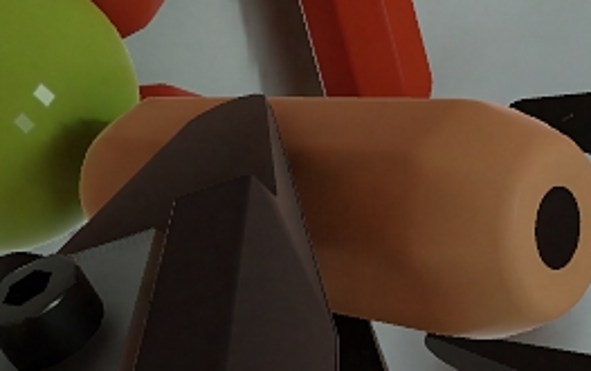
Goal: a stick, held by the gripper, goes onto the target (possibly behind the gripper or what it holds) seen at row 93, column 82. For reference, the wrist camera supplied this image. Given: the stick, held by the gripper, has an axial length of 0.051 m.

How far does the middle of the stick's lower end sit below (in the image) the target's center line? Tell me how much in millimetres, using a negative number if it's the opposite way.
10.2

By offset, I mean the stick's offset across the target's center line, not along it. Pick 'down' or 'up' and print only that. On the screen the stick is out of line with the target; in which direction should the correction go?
up

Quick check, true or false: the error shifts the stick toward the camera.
False

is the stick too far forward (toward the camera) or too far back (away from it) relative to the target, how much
too far back, 1.3 mm

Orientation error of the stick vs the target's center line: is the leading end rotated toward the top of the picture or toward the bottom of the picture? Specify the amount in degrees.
up, 6.3°

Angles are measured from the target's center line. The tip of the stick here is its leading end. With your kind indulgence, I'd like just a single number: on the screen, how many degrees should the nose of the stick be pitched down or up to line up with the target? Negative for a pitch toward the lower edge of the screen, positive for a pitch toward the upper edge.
-6.3°

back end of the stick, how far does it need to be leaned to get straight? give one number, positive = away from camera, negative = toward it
+2.0°

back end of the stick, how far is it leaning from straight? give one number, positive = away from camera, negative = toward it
-2.0°

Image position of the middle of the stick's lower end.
(126, 182)

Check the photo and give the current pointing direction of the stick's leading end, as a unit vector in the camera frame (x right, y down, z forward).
[-0.65, 0.00, 0.76]

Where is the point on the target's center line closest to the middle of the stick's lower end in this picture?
(104, 89)

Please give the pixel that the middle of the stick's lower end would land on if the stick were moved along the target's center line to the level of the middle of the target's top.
(103, 184)

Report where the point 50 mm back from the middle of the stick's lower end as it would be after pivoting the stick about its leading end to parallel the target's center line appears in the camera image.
(557, 147)
